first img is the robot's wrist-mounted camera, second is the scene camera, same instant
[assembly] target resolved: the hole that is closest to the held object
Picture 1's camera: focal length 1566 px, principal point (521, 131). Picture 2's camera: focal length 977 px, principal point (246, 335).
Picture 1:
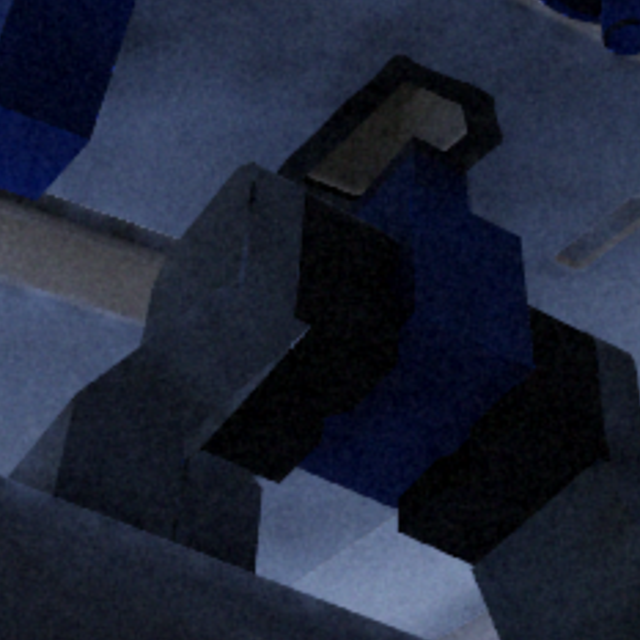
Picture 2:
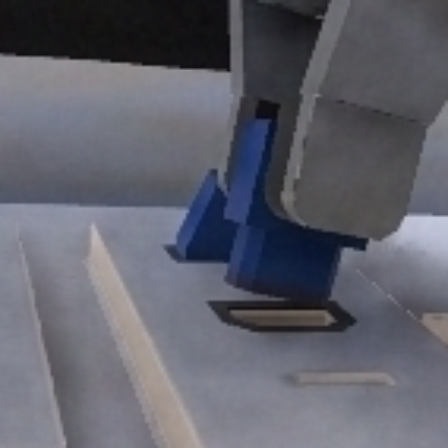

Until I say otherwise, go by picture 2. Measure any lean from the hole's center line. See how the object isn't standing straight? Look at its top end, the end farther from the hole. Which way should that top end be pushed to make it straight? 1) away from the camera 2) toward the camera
2
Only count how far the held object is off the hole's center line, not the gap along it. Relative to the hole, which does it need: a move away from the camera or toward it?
away
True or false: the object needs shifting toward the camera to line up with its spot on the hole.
False
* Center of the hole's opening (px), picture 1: (394, 150)
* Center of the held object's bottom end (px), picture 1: (399, 208)
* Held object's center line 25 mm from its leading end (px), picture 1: (402, 399)
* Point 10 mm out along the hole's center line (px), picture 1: (395, 234)
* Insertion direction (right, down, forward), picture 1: [-0.06, -0.78, 0.63]
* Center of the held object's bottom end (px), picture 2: (277, 295)
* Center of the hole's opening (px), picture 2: (285, 315)
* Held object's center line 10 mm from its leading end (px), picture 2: (292, 236)
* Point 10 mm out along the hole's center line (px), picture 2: (292, 259)
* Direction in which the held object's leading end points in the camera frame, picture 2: [-0.23, 0.96, 0.17]
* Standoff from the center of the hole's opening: 4.4 mm
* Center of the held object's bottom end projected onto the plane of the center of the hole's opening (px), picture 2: (274, 320)
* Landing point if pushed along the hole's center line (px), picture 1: (399, 172)
